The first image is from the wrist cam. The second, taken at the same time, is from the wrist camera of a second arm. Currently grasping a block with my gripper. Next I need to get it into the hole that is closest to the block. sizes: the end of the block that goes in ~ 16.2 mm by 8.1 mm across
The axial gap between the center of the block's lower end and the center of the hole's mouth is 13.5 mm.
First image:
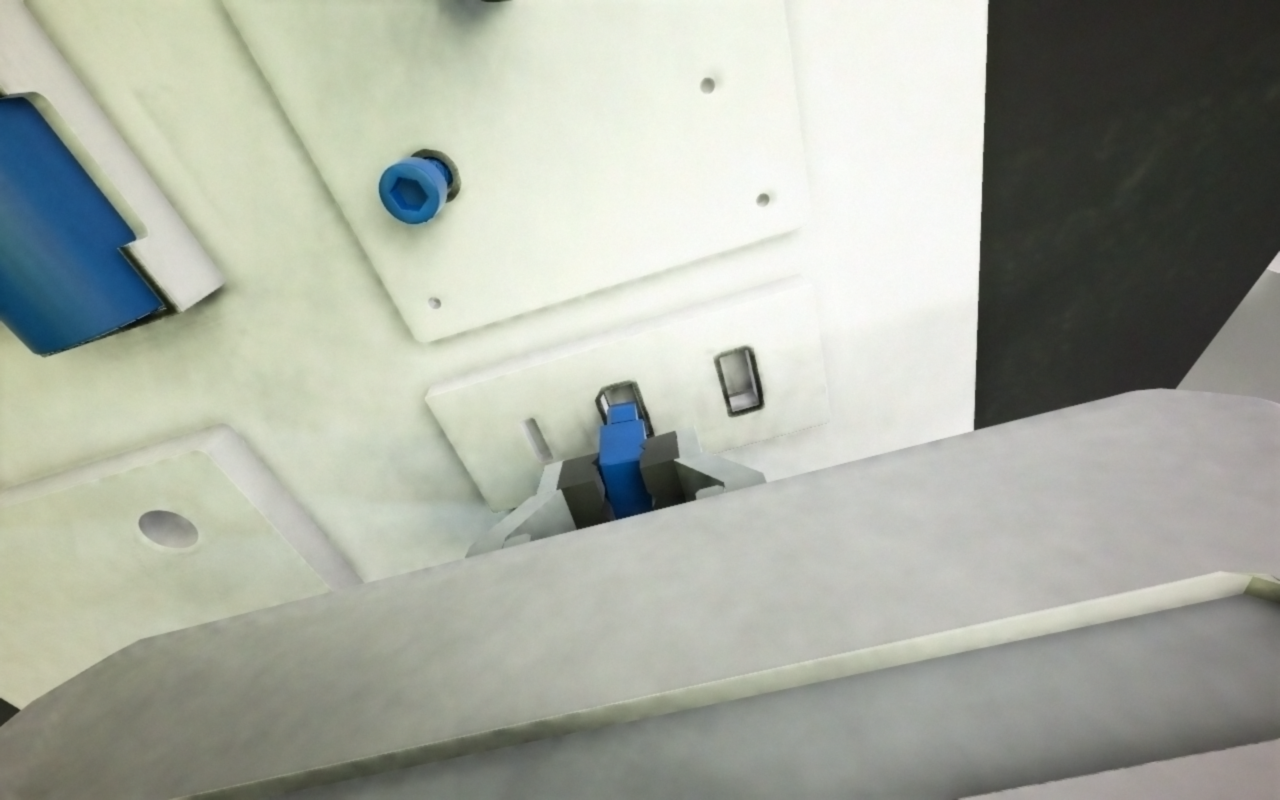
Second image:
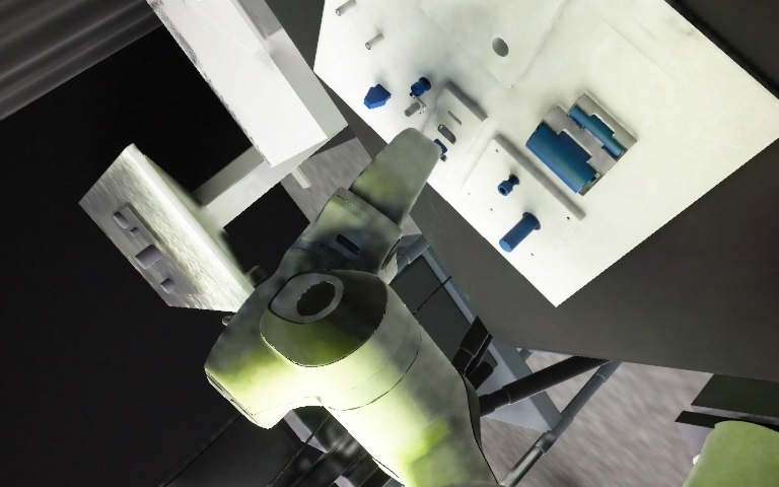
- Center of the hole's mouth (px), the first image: (624, 414)
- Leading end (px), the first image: (625, 427)
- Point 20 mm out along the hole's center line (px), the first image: (627, 454)
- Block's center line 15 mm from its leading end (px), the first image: (627, 459)
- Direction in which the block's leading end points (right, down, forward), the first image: [-0.05, -0.53, 0.85]
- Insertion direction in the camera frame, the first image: [-0.06, -0.54, 0.84]
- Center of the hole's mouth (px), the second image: (447, 134)
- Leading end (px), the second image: (441, 145)
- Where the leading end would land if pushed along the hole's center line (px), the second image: (450, 137)
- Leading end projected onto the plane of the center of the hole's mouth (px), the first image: (623, 401)
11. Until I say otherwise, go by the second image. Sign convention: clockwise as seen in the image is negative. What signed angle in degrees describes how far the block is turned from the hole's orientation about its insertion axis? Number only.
-7
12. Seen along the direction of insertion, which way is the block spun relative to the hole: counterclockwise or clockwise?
It's spun clockwise.
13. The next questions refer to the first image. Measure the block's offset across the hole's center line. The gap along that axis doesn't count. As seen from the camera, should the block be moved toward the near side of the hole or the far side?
far
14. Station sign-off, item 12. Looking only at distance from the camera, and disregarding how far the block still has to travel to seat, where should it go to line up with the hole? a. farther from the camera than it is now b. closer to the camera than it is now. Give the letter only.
a
